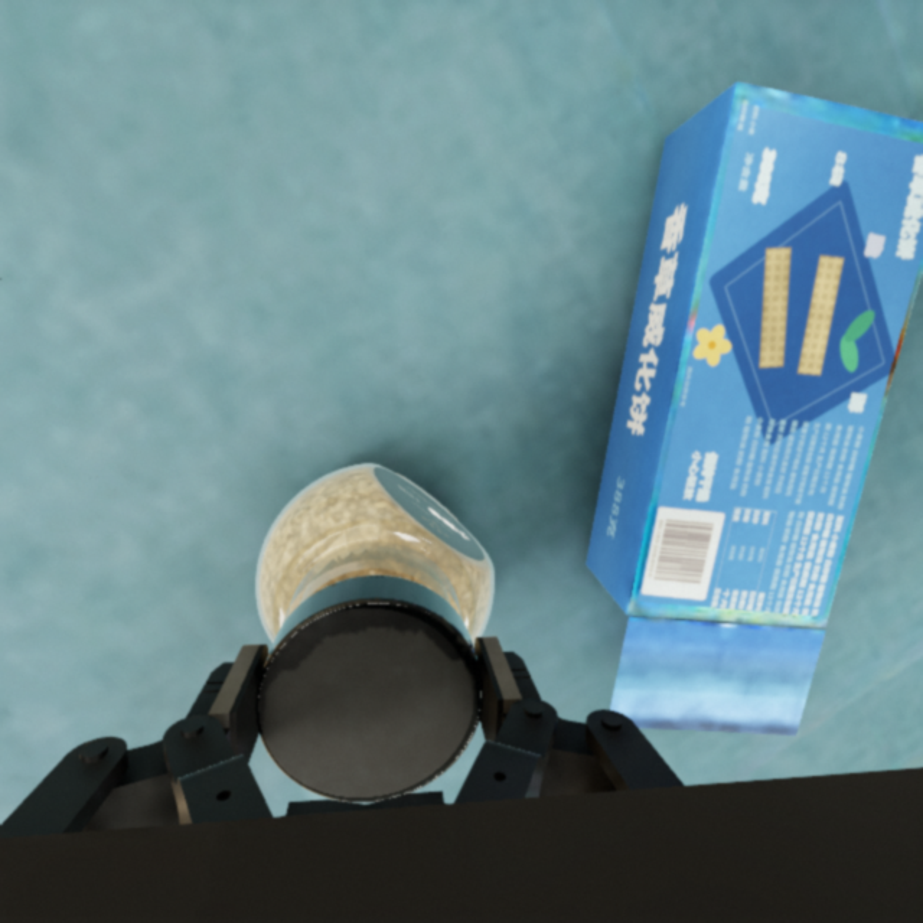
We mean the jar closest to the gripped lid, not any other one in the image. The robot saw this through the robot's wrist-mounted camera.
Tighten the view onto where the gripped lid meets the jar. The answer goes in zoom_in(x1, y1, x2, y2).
zoom_in(170, 510, 570, 910)
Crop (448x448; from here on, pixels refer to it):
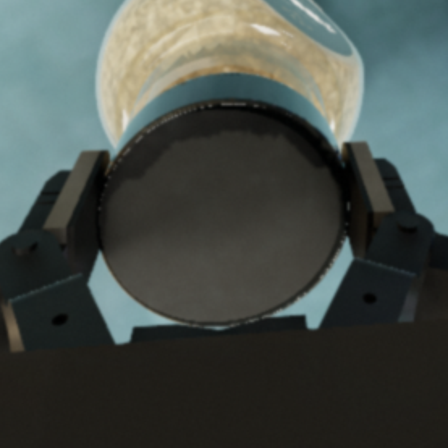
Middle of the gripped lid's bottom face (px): (228, 179)
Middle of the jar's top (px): (228, 153)
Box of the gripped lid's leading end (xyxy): [110, 71, 340, 280]
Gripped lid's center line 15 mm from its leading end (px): (227, 210)
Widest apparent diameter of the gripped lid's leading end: 233 px
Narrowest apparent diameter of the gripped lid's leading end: 207 px
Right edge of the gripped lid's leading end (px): (341, 180)
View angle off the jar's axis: 30°
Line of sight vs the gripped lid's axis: 31°
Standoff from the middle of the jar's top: 4.1 mm
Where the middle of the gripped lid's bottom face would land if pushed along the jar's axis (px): (229, 171)
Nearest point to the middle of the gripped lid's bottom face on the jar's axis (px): (228, 160)
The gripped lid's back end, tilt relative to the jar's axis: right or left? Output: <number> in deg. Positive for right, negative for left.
1
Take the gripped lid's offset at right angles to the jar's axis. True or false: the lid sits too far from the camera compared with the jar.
True
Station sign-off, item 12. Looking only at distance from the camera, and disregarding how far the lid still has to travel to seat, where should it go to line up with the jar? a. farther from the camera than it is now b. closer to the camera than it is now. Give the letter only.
b
